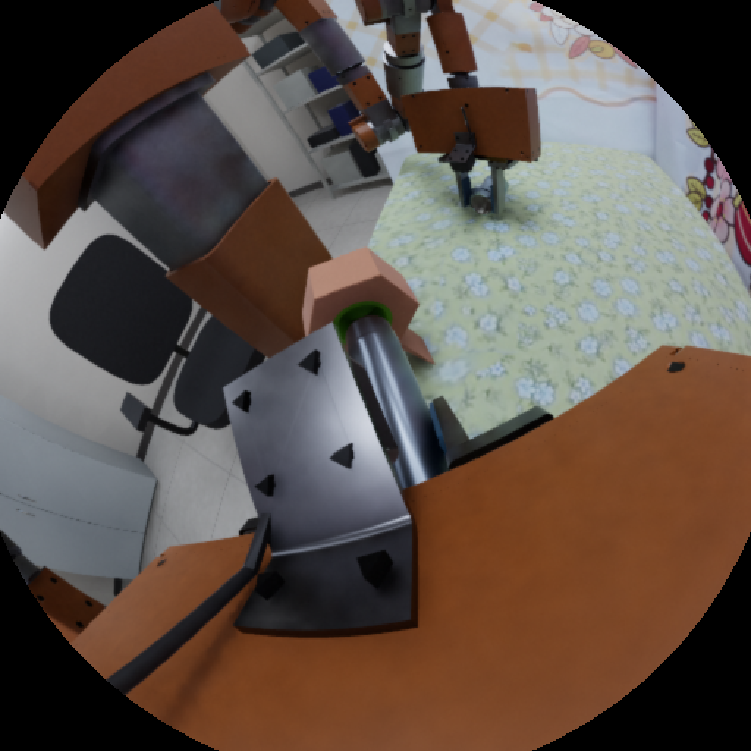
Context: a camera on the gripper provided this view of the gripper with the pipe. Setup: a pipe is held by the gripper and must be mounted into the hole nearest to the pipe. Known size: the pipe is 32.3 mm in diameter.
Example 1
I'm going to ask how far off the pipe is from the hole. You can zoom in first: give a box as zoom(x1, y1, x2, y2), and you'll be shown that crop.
zoom(190, 200, 510, 520)
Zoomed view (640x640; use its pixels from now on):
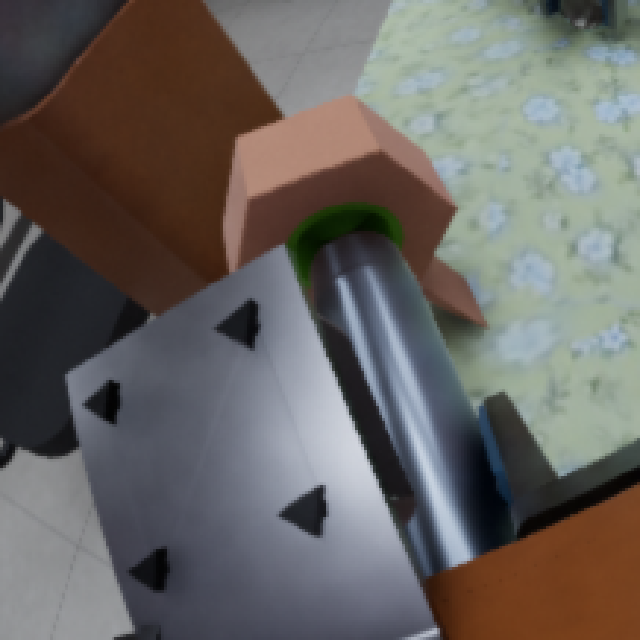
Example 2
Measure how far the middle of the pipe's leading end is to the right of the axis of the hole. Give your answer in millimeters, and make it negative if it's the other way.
1.5
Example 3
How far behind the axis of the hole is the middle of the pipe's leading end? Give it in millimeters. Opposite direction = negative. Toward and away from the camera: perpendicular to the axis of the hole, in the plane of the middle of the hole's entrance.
-6.4
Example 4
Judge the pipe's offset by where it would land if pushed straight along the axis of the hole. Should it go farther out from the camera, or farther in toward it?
Farther out from the camera, 6.4 mm.
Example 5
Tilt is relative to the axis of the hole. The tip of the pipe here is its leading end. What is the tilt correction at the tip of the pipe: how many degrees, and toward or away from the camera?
2° toward the camera
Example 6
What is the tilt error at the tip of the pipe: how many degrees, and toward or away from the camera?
2° away from the camera
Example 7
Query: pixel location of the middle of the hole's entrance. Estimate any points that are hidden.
(344, 250)
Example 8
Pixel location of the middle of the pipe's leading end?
(354, 263)
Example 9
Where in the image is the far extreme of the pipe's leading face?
(363, 291)
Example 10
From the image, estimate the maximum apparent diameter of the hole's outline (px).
106 px
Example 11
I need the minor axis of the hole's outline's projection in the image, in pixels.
71 px
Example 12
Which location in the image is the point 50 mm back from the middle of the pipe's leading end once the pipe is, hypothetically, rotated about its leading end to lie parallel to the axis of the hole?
(399, 395)
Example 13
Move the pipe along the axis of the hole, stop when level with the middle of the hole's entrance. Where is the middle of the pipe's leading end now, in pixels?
(344, 236)
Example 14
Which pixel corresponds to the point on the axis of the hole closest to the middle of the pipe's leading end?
(353, 277)
